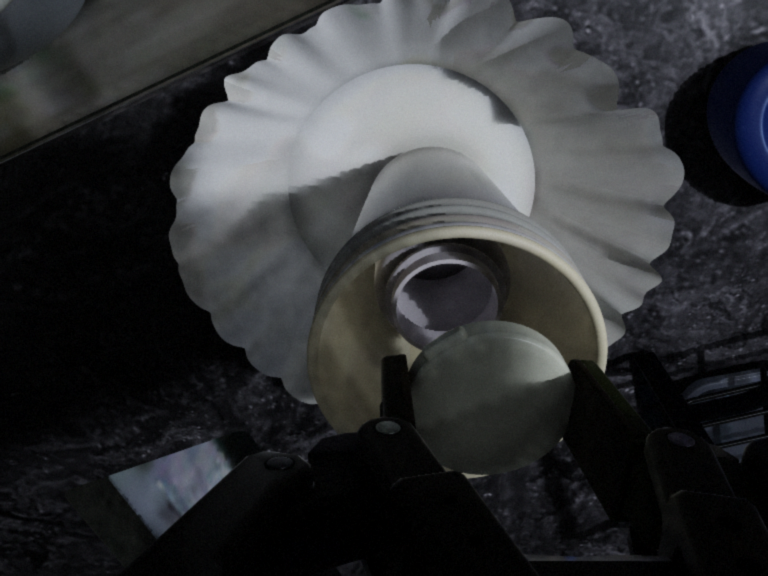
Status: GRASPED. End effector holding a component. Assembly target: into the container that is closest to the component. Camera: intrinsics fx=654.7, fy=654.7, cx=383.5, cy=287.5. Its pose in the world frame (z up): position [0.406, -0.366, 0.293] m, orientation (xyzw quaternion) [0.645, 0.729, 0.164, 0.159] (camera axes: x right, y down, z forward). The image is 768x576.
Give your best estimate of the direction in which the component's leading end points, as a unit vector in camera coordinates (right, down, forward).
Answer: [-0.02, -0.44, 0.90]
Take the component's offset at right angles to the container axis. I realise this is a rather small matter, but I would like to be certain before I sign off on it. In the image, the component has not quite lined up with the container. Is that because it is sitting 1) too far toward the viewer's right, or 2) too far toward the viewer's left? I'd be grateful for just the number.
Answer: 1
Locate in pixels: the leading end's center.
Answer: [486, 392]
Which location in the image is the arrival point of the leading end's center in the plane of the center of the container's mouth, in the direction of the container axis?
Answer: [479, 359]
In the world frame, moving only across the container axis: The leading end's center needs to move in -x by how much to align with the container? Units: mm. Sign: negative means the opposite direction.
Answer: -3.2
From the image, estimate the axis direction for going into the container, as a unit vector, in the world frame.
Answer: [0.00, 0.00, -1.00]
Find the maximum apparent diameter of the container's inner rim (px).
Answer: 278
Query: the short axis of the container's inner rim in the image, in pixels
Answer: 233
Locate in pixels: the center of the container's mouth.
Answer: [456, 366]
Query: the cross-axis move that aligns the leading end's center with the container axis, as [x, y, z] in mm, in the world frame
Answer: [3.2, -5.9, 0.0]
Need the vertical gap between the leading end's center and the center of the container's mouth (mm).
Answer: 15.7
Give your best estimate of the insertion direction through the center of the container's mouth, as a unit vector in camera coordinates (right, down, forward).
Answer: [0.02, -0.44, 0.90]
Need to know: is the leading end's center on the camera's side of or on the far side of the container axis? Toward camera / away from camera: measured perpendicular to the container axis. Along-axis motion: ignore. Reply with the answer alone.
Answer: camera's side
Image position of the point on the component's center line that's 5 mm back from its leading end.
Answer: [489, 403]
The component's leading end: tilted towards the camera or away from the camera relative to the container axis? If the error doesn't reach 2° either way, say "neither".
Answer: neither
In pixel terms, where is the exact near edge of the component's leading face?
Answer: [474, 321]
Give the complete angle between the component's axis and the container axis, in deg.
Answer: 2.5
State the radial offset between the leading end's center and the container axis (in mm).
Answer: 6.7
